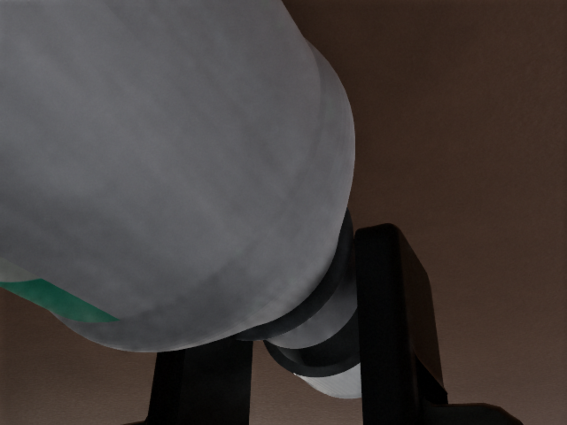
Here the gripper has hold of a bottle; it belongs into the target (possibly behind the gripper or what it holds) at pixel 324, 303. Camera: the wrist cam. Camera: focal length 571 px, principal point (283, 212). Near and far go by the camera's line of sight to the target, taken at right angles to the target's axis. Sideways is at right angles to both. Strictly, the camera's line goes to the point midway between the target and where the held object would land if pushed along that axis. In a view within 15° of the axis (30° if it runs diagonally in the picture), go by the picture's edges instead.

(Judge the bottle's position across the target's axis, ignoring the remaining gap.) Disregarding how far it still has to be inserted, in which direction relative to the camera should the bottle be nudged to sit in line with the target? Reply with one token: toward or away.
away
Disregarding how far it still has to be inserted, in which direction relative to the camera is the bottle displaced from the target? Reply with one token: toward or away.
toward
